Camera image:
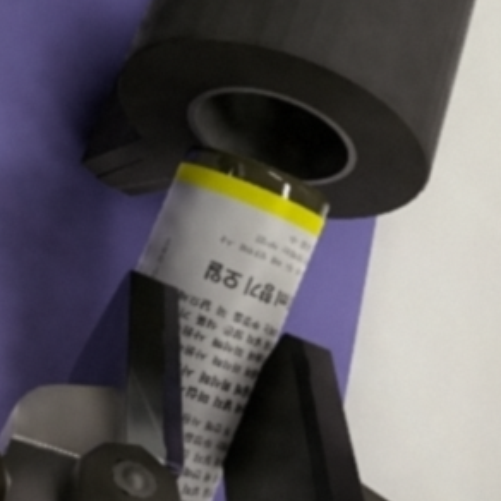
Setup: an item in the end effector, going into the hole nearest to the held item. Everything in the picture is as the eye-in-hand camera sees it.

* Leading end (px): [261, 171]
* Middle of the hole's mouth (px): [271, 138]
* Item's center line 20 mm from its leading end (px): [212, 292]
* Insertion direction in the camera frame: [0.27, -0.84, 0.47]
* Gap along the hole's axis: 6 mm
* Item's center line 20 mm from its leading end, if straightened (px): [221, 286]
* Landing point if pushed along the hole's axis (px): [272, 138]
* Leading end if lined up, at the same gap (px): [259, 171]
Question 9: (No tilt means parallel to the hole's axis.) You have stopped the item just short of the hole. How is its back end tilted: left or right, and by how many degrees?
Left, 3°
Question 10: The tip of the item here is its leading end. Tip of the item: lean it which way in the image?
Left
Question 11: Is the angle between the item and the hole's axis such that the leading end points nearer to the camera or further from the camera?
Nearer
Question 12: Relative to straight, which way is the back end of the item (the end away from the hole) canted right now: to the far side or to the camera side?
Far side
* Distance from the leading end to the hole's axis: 0 mm
